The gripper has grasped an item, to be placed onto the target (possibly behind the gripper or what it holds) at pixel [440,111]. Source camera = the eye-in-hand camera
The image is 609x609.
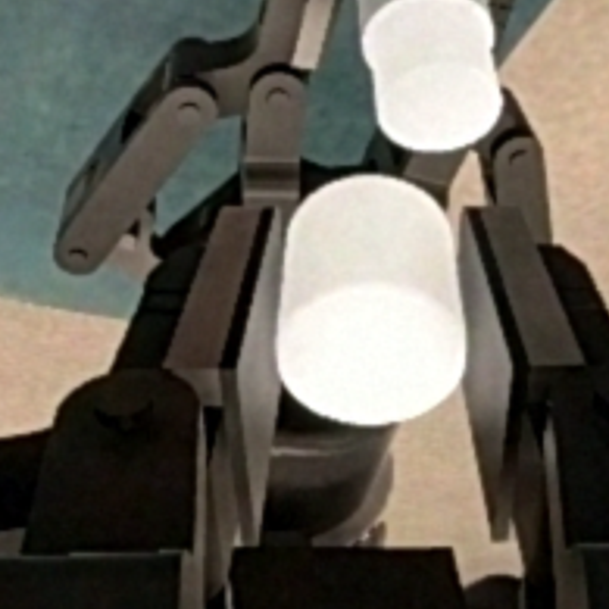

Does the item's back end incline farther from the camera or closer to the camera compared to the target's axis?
closer

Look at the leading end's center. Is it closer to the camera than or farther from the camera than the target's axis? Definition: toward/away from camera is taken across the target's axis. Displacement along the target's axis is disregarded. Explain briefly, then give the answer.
Leading end at (369, 245), target at (440, 111)
Gap along the axis ≈ 25.7 mm
Pushed straight on, it lands at (358, 114)
Its miss has a component of 6.7 px closer to the camera
Scale that way ≈ 4.24 px/mm
Offset = 6.7 / 4.24 = 1.6 mm
=> closer

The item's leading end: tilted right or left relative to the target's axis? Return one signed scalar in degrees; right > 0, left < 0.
1

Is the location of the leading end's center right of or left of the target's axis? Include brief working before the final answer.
Leading end at (369, 245), target at (440, 111)
Gap along the axis ≈ 25.7 mm
Pushed straight on, it lands at (358, 114)
Its miss has a component of 81.4 px left
Scale that way ≈ 6.24 px/mm
Offset = 81.4 / 6.24 = 13.0 mm
=> left
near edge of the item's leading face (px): (358, 175)
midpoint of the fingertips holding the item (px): (370, 300)
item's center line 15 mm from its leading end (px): (370, 313)
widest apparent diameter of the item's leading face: 165 px
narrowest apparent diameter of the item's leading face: 134 px
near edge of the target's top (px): (436, 65)
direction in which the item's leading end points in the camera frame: [-0.03, -0.60, 0.80]
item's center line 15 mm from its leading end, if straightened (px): (377, 338)
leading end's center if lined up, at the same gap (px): (460, 241)
